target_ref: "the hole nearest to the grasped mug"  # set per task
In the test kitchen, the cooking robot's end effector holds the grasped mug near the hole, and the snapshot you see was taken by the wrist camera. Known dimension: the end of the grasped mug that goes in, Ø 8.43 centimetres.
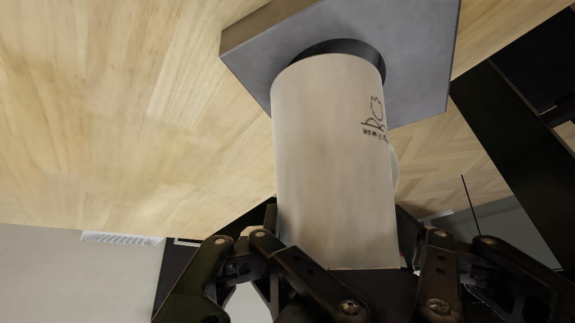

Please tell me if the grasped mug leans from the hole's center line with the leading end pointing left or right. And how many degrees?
Right, 6.6°
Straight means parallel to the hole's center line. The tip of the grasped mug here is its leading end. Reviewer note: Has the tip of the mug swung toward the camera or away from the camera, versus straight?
The tip has swung 10.7° toward the camera.
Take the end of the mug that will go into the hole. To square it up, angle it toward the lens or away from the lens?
Away from the lens
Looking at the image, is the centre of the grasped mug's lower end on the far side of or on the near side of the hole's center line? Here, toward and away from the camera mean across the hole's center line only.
Near side
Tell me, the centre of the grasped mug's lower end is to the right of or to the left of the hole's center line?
Left
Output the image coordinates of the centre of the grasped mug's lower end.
(323, 93)
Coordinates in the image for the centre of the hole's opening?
(330, 89)
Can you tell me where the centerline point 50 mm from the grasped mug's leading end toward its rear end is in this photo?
(329, 152)
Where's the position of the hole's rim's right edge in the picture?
(386, 73)
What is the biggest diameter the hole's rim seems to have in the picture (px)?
111 px
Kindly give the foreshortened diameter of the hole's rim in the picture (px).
81 px
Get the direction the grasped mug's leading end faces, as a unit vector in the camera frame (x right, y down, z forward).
[-0.02, -0.94, 0.33]
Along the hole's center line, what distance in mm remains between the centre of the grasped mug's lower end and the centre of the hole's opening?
11 mm
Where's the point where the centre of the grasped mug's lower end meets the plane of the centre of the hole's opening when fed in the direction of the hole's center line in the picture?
(321, 84)
